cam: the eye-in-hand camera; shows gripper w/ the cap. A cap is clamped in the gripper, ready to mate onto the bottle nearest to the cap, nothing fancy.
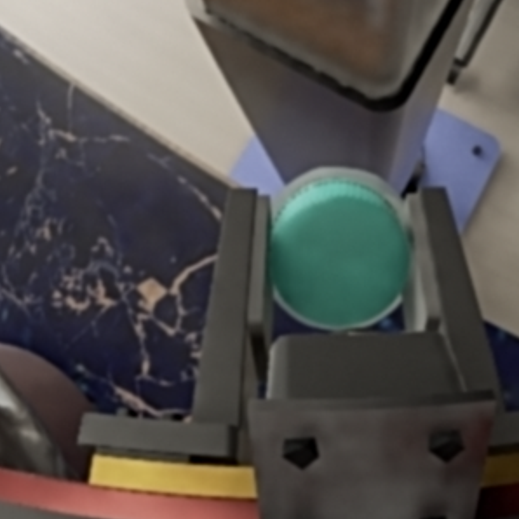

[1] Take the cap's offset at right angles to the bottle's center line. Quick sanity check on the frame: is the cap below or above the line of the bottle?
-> Below

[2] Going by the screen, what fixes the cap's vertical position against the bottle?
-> Bring it higher

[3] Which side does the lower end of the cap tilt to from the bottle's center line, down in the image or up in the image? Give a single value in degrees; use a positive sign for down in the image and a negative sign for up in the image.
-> -21.5

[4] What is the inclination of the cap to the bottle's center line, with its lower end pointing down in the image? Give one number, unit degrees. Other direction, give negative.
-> -21.5
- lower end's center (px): x=337, y=244
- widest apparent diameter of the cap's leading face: 133 px
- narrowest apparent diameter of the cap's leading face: 126 px
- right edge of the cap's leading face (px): x=403, y=243
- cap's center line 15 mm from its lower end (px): x=340, y=262

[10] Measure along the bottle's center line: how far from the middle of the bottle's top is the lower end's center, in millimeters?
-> Can't tell exactly from nearly end-on: about 18 to 38 mm. A side view would settle it.
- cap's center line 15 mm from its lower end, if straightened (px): x=334, y=237
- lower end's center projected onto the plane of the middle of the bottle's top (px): x=340, y=254
